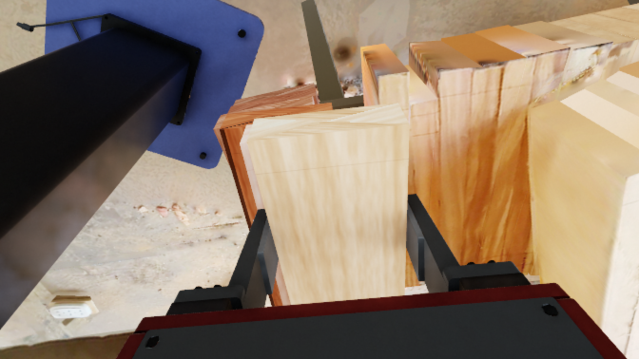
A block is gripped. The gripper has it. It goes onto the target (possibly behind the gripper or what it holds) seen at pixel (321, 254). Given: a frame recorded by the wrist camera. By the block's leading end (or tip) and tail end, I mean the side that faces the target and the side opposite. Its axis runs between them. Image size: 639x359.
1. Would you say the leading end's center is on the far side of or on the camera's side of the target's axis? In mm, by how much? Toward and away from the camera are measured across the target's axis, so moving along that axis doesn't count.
Camera's side, 21.1 mm

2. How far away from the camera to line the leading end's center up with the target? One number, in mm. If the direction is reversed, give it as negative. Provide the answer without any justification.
21.1

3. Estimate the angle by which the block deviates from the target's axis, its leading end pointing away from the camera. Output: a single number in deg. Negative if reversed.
-1.2

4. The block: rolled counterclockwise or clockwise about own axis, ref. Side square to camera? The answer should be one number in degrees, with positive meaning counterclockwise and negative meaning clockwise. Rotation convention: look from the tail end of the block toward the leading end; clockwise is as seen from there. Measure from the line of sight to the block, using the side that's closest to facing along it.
1.1

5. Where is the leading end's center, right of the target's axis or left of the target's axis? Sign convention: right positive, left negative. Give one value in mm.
14.4

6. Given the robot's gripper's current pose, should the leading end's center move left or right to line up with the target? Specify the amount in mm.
Left, 14.4 mm

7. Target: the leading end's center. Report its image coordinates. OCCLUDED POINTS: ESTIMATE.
(341, 242)

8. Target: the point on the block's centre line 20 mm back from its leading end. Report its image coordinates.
(343, 269)

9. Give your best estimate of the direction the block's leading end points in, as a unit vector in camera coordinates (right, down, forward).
[-0.01, -0.50, 0.87]

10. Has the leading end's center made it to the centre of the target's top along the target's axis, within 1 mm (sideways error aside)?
No

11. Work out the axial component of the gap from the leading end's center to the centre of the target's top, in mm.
9.2 mm

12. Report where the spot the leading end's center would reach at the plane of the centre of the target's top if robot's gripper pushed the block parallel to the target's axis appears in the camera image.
(340, 232)

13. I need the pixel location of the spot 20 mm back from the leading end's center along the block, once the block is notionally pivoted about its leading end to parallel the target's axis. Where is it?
(344, 268)
